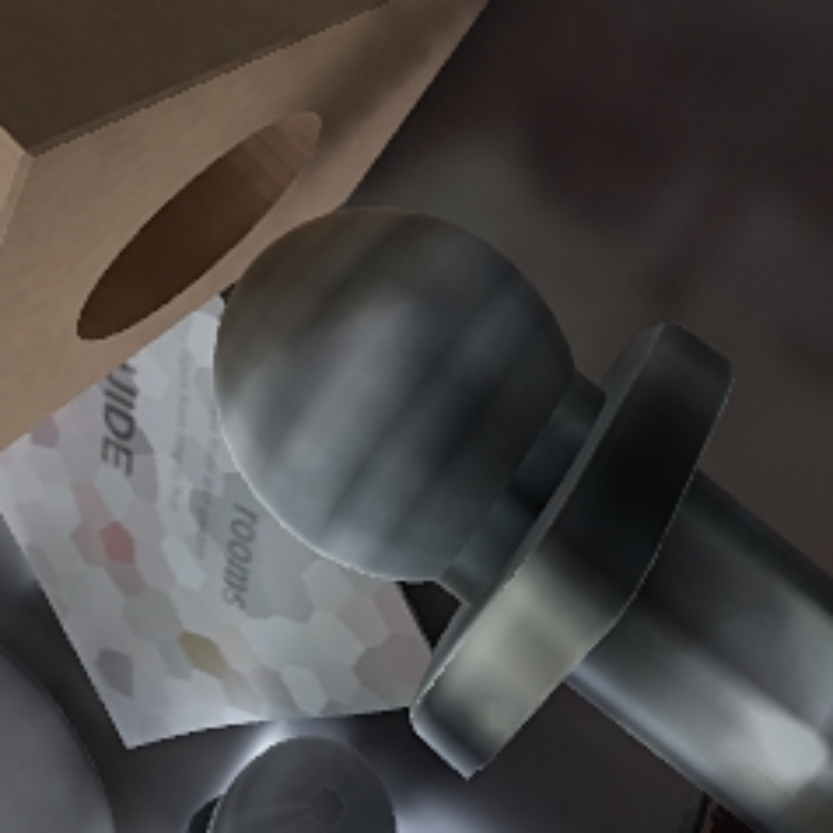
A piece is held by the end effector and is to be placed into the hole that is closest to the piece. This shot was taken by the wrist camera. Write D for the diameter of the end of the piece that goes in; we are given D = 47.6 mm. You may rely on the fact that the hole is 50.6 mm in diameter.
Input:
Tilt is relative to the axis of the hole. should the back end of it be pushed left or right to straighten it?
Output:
left
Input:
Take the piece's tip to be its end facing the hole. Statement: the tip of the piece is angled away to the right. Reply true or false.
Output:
false
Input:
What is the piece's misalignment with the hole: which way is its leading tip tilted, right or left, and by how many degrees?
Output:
Left, 6 degrees
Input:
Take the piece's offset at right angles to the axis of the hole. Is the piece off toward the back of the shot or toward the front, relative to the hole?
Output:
Toward the back
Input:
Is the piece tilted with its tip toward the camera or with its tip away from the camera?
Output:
It's tilted 7° with its tip away from the camera.
